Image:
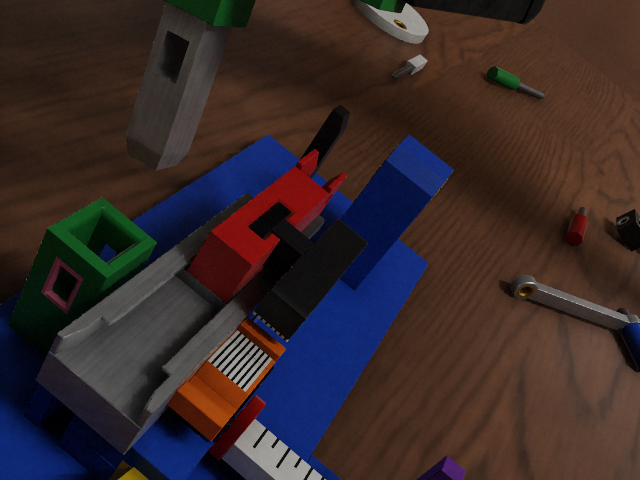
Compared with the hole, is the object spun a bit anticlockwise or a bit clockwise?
clockwise
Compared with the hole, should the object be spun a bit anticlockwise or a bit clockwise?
anticlockwise
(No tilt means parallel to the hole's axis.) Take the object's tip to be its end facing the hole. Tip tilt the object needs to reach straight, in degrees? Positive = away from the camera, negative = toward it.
+14°
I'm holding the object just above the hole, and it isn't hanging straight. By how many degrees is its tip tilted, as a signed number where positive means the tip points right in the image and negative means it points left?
7°
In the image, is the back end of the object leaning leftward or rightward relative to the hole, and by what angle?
Leftward, 7°
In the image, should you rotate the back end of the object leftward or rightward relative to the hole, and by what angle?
Rightward, 7°
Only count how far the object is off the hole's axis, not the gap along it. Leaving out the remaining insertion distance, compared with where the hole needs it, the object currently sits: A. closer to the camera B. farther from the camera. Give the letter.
B
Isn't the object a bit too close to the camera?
No
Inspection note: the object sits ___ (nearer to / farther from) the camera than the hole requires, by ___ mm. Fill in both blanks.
Farther from, 6.2 mm
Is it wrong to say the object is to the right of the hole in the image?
No
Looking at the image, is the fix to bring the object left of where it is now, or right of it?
The fix is to bring it left.
